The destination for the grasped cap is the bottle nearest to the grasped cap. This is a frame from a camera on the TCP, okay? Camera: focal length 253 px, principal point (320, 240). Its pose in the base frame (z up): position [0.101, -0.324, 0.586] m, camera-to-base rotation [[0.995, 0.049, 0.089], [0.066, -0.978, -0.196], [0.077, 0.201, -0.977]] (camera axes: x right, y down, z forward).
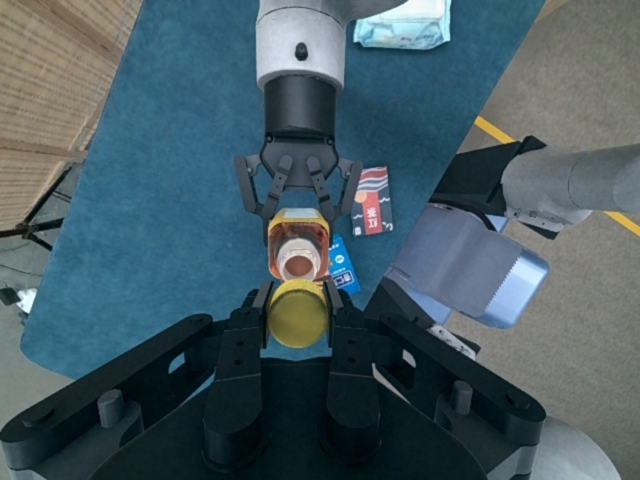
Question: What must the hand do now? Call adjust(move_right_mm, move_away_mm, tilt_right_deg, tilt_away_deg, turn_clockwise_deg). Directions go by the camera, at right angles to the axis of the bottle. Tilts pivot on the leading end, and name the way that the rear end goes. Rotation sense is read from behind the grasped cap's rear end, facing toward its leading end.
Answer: adjust(-0.1, -9.5, 0, 4, 0)
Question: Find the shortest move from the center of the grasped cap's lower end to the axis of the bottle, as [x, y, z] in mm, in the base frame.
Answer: [-0.5, 9.5, 0.0]
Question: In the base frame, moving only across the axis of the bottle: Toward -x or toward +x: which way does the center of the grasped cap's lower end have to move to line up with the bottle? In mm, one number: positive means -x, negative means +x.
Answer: 0.5
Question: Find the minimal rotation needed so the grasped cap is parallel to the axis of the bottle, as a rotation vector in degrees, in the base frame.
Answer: [4, 1, 0]
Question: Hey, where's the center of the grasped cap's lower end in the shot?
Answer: (298, 304)
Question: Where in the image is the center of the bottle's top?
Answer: (298, 270)
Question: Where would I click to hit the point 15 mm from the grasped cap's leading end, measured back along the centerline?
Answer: (298, 315)
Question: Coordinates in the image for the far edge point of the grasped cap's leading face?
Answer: (298, 329)
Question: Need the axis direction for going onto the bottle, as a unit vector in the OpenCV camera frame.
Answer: [-0.08, -0.20, 0.98]
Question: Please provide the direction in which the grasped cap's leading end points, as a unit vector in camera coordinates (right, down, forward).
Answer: [-0.07, -0.14, 0.99]
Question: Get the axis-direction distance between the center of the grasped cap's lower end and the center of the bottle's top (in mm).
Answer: 32.2
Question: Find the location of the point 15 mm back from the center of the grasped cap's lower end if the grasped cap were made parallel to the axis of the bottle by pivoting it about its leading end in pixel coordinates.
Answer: (298, 317)
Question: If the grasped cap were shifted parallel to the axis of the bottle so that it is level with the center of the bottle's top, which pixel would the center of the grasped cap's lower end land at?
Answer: (298, 283)
